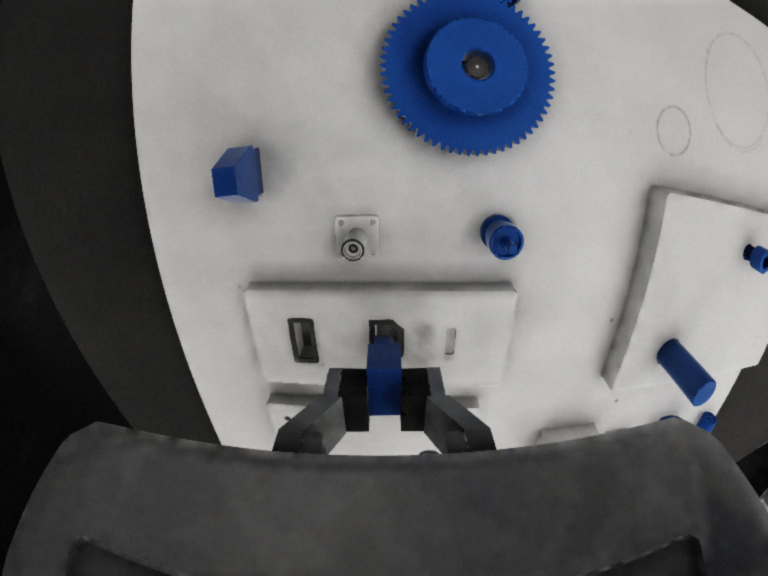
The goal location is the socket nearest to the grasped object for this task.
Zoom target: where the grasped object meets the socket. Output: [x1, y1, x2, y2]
[340, 300, 460, 420]
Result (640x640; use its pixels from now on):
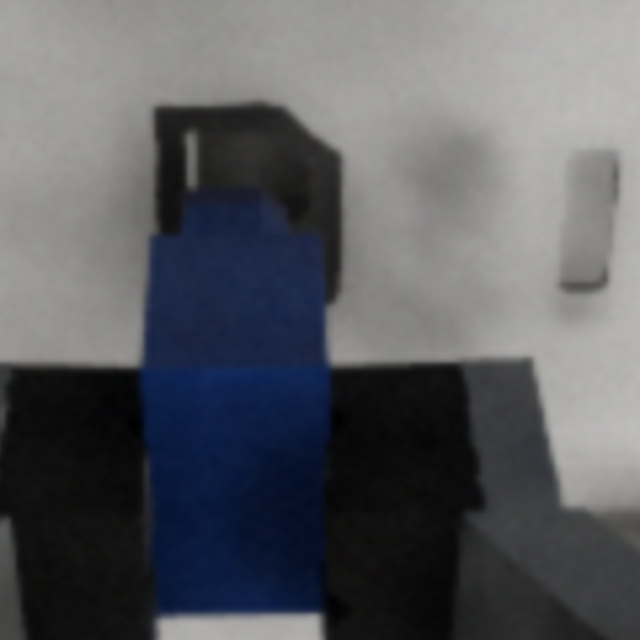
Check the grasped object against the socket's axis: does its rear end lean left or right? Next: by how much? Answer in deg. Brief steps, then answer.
Leading end at [238, 281]
20 mm back along its center line: [238, 435]
If it were straight, that would be at [227, 449]
The difference has a component of 10.4 px right
At about 14.5 px/mm, that's 10.4 / 14.5 = 0.7 mm
Its rear end leans asin(0.7 / 20) = 2° that way, so its leading end points left
Final answer: Right, 2°
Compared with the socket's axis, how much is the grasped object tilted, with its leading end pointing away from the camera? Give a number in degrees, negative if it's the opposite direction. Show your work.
If it were straight, the grasped object would be seen about 36° from end-on
It's seen about 32° from end-on
Its rear end leans 36 - 32 = 4° closer to the camera, so its leading end points farther from the camera
Final answer: 4
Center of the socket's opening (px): [248, 228]
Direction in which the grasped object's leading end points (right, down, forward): [0.00, -0.37, 0.93]
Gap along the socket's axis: 7.2 mm
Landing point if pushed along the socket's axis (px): [242, 230]
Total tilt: 4°
